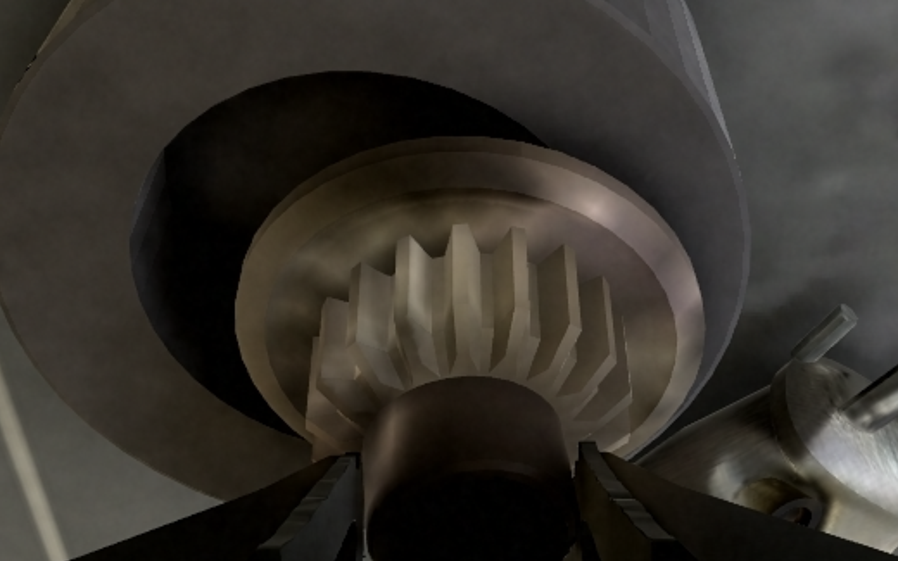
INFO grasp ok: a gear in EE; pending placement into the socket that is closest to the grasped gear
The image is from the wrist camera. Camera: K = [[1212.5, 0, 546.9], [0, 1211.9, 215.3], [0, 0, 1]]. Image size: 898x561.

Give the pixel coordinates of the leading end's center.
(473, 319)
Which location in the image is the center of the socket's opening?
(375, 284)
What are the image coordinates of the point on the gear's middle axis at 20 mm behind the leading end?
(472, 405)
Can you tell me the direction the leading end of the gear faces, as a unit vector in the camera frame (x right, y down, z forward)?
[-0.04, -0.63, 0.77]
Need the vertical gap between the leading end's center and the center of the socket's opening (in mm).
4
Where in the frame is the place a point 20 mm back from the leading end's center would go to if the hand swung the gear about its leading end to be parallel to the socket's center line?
(472, 400)
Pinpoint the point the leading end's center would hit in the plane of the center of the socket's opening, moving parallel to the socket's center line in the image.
(473, 305)
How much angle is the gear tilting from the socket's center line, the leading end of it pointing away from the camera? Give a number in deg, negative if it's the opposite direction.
-4
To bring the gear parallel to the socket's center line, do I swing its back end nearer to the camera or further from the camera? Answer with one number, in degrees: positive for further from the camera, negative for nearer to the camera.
-4
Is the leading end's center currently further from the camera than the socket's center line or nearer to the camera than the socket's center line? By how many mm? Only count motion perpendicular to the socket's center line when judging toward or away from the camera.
4 mm further
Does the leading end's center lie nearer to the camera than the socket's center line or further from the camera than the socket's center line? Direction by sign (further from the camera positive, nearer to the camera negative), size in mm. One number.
+4
